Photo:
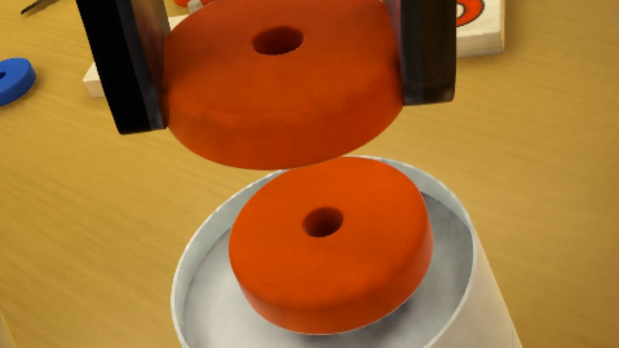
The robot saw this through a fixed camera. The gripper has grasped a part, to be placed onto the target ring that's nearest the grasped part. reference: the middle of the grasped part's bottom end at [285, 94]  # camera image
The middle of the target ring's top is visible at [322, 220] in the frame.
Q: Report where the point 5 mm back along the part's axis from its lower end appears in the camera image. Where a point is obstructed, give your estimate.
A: [281, 67]
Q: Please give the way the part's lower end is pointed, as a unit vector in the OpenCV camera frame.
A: [0.15, 0.80, 0.59]
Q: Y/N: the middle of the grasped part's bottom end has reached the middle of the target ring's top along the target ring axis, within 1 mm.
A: no
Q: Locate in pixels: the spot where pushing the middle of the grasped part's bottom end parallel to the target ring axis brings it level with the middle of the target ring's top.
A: [340, 247]
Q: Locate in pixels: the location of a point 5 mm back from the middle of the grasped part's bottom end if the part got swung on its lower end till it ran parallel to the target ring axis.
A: [276, 68]
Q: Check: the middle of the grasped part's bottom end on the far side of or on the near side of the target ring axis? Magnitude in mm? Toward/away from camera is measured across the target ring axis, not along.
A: near side, 8.0 mm
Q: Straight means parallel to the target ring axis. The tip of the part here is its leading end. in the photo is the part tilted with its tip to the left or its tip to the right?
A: left
